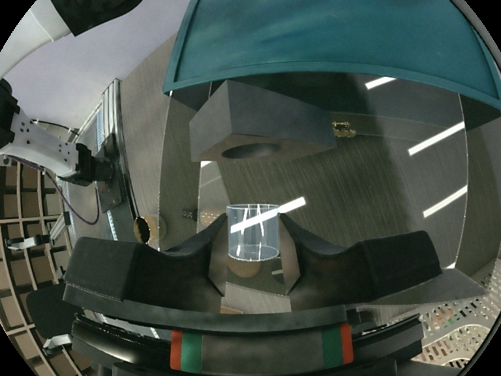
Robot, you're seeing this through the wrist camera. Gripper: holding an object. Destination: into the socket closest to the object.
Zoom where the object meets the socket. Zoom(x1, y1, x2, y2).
zoom(190, 80, 370, 260)
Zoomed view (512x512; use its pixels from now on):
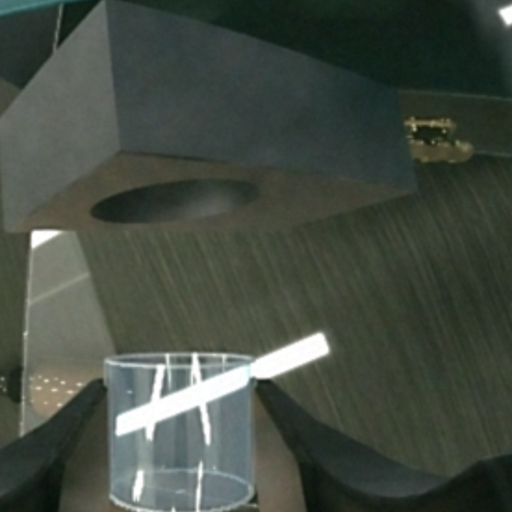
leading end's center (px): (180, 358)
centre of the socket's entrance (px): (176, 203)
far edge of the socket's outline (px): (177, 220)
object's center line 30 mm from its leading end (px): (180, 473)
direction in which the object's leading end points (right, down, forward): [0.00, -1.00, 0.01]
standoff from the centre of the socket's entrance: 37 mm
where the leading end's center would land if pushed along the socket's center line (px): (162, 214)
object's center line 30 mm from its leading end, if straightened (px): (194, 473)
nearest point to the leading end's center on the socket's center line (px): (195, 358)

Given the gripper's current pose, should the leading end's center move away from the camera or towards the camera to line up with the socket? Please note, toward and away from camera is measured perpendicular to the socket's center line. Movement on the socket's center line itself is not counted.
towards

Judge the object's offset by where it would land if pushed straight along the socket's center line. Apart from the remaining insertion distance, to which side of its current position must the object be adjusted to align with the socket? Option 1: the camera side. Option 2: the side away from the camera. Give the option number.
1

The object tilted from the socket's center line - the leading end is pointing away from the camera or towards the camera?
towards
